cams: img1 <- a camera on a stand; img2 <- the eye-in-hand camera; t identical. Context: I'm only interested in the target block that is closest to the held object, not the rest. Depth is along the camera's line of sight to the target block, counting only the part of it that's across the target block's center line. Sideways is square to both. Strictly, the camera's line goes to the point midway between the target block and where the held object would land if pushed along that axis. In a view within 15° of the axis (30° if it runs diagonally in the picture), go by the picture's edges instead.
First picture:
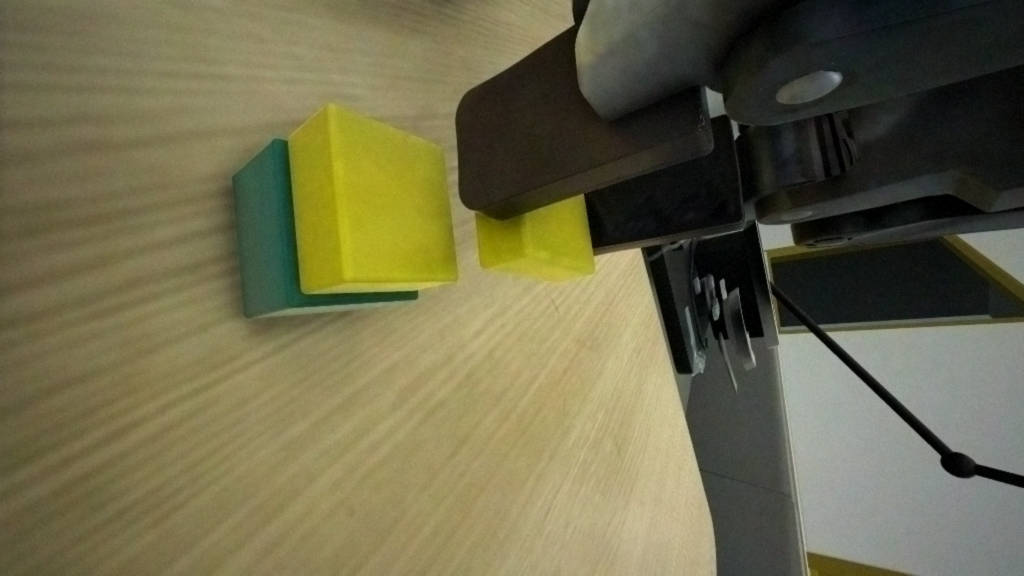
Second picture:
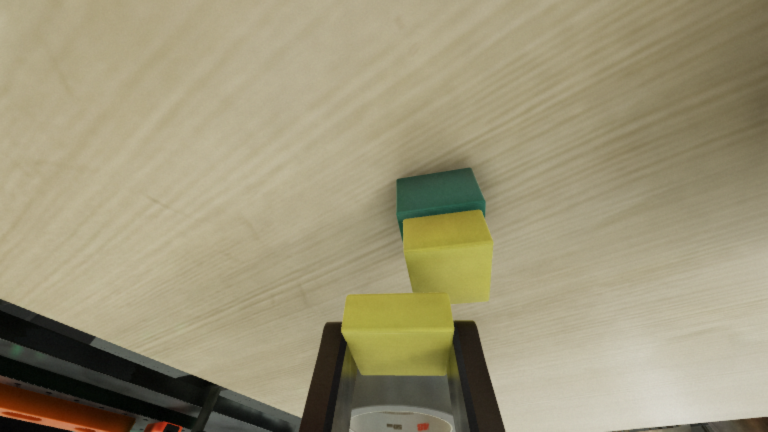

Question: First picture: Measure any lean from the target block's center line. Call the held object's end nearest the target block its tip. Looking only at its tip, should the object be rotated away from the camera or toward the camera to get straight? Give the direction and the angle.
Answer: Away from the camera, 2°

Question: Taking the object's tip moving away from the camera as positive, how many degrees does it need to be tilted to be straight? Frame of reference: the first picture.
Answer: 2°

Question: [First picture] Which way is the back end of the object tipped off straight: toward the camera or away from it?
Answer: The back end is tipped away from the camera.

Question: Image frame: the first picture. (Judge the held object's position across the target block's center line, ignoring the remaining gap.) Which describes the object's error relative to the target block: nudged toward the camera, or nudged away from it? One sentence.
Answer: It's nudged away from the camera.

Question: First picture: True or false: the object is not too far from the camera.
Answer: False

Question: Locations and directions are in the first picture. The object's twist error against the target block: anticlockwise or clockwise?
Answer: The twist error is clockwise.

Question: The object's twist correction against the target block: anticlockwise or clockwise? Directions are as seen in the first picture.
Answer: The twist correction is anticlockwise.

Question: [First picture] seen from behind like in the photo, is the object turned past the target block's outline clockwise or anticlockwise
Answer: clockwise

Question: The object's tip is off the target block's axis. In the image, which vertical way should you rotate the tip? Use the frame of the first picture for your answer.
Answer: Up

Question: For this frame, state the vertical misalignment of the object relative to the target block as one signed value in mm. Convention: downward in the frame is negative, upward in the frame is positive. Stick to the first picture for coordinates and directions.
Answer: -8.5 mm

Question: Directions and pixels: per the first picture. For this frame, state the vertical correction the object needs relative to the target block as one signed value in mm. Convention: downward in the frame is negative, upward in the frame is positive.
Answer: +8.5 mm
